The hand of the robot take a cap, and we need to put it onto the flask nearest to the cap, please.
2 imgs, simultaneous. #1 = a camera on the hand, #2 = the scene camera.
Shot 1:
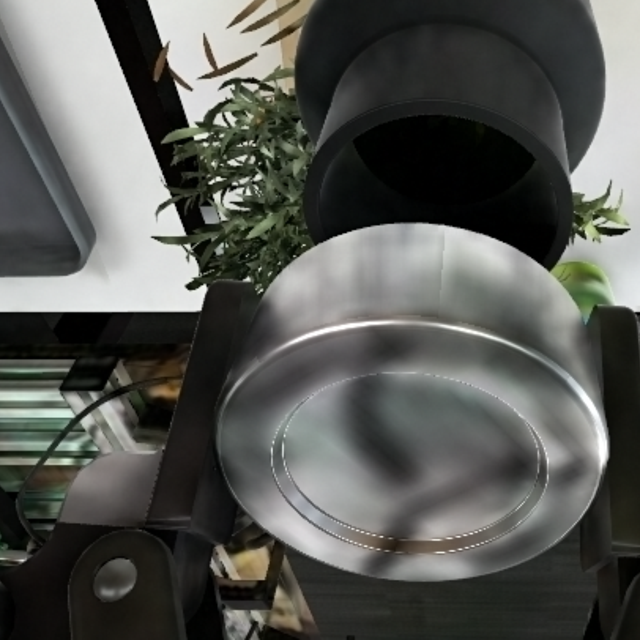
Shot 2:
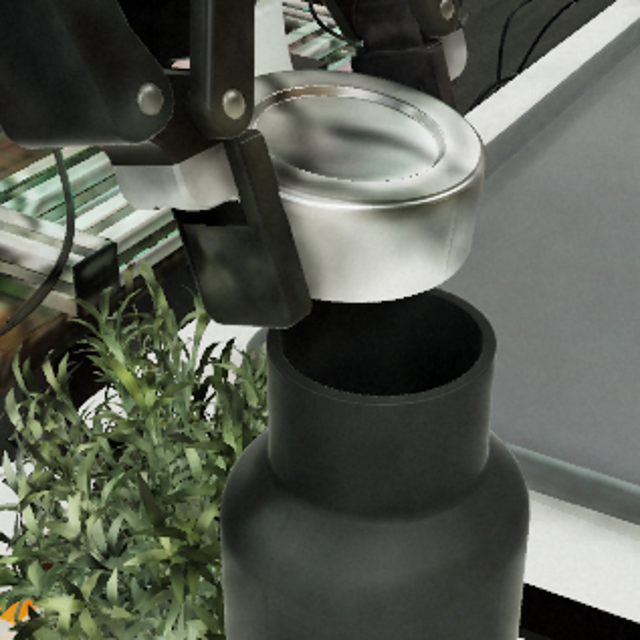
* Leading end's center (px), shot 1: (421, 364)
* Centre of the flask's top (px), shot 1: (437, 221)
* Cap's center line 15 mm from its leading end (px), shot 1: (414, 432)
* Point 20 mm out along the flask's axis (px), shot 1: (430, 298)
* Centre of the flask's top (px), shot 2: (383, 336)
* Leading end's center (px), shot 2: (336, 224)
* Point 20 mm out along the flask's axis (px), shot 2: (385, 256)
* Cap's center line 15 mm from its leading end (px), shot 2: (344, 163)
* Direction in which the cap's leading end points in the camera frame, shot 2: [-0.22, 0.82, 0.53]
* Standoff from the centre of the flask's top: 23 mm
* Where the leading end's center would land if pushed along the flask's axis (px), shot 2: (336, 315)
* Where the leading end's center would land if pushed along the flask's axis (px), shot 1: (430, 273)

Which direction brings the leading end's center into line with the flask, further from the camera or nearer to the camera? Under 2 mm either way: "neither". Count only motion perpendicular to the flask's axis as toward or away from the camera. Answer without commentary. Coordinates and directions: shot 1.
Nearer

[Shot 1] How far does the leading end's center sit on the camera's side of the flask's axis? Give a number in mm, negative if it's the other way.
-13

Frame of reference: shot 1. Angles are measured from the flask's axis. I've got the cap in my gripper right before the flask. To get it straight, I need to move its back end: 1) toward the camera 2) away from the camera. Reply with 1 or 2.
2

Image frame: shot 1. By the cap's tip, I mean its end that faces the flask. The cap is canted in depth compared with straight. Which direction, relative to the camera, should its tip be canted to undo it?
Toward the camera

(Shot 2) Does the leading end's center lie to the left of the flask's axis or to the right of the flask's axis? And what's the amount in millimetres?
Left, 10 mm

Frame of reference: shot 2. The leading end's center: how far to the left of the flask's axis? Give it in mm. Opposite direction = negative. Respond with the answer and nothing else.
+10
